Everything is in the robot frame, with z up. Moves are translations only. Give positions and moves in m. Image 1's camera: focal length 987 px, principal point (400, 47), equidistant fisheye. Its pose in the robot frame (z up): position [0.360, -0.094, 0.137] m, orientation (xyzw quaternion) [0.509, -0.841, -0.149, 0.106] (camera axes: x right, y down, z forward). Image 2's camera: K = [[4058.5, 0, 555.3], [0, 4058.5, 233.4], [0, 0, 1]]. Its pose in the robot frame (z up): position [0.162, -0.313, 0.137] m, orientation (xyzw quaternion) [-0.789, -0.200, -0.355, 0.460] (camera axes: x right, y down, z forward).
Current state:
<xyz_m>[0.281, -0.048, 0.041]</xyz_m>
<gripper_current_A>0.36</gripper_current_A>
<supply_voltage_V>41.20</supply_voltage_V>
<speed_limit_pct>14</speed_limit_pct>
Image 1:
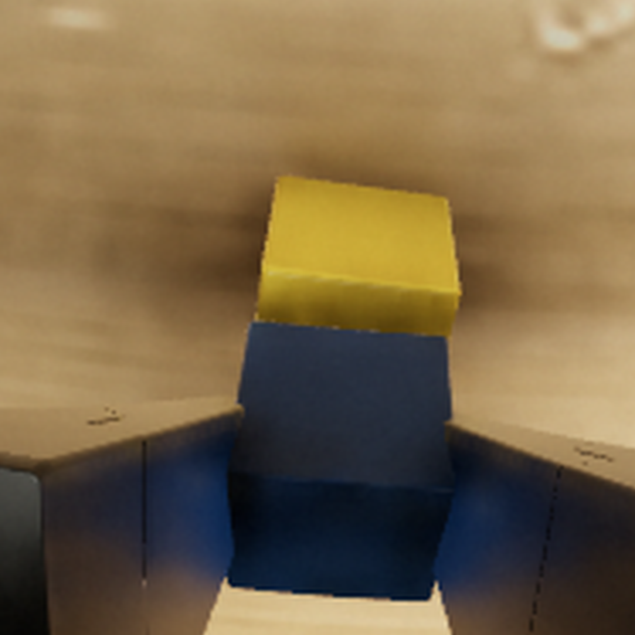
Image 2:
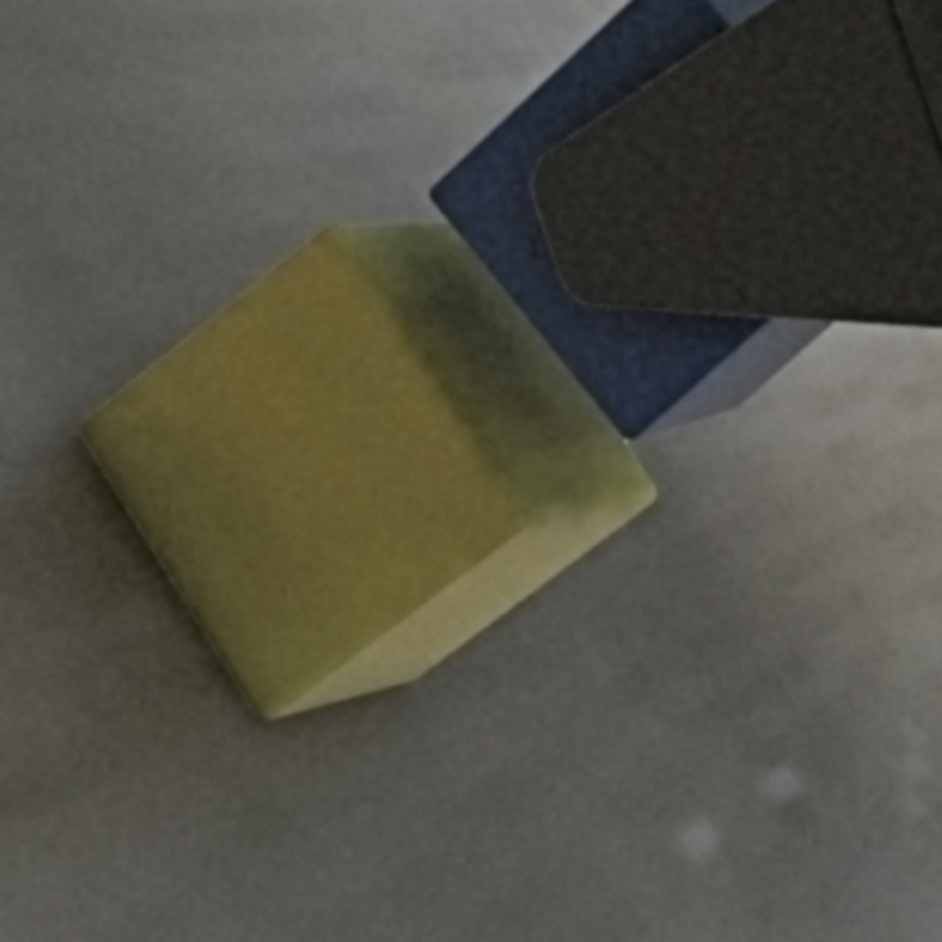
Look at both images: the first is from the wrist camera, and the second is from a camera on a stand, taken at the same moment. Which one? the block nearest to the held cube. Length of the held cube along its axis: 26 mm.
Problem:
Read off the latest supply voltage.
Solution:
41.20 V
